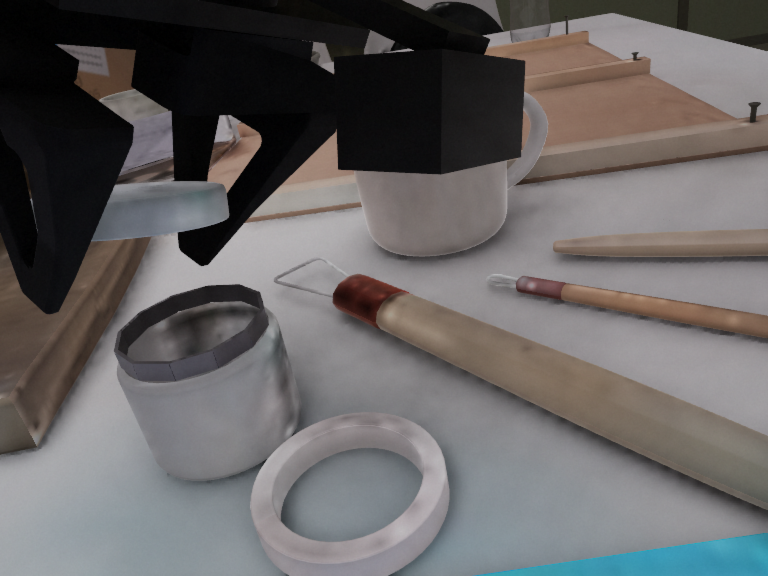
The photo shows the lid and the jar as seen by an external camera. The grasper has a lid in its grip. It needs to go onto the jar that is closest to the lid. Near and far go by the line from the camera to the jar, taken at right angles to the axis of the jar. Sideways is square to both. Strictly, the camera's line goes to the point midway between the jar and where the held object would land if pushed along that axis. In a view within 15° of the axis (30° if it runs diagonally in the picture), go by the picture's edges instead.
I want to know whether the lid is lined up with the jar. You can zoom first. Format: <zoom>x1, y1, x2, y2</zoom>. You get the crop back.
<zoom>0, 70, 350, 420</zoom>
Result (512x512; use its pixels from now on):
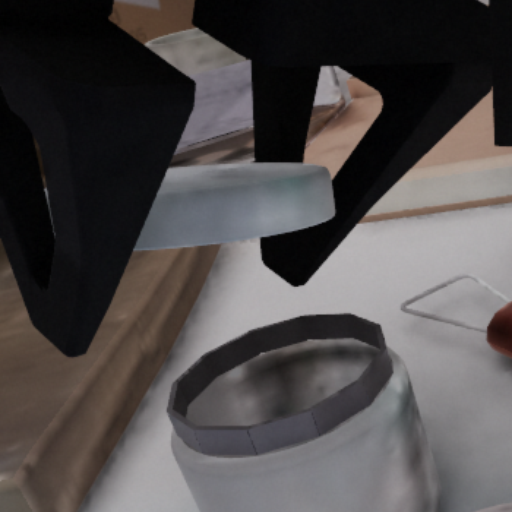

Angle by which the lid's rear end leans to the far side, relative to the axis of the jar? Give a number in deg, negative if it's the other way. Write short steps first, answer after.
Bottom at (198, 224)
10 mm back along its center line: (191, 180)
If it were straight, that would be at (182, 182)
The difference has a component of 1.5 px to the far side
At about 1.1 px/mm, that's 1.5 / 1.1 = 1.4 mm
Its rear end leans asin(1.4 / 10) = 8° that way, so its bottom points to the near side
=> 8

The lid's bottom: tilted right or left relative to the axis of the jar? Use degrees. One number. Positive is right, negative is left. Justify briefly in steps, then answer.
Bottom at (198, 224)
10 mm back along its center line: (191, 180)
If it were straight, that would be at (182, 182)
The difference has a component of 9.4 px right
At about 4.77 px/mm, that's 9.4 / 4.77 = 2.0 mm
Its rear end leans asin(2.0 / 10) = 12° that way, so its bottom points left
=> -12

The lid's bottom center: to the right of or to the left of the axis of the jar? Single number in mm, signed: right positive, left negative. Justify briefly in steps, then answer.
Bottom at (198, 224), jar at (278, 366)
Gap along the axis ≈ 39.3 mm
Pushed straight on, it lands at (254, 370)
Its miss has a component of 24.2 px left
Scale that way ≈ 4.26 px/mm
Offset = 24.2 / 4.26 = 5.7 mm
=> -5.7
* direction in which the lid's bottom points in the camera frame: [0.05, 0.96, 0.27]
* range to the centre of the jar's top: 23.1 cm
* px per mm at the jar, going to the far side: 1.8
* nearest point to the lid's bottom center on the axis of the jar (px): (224, 219)
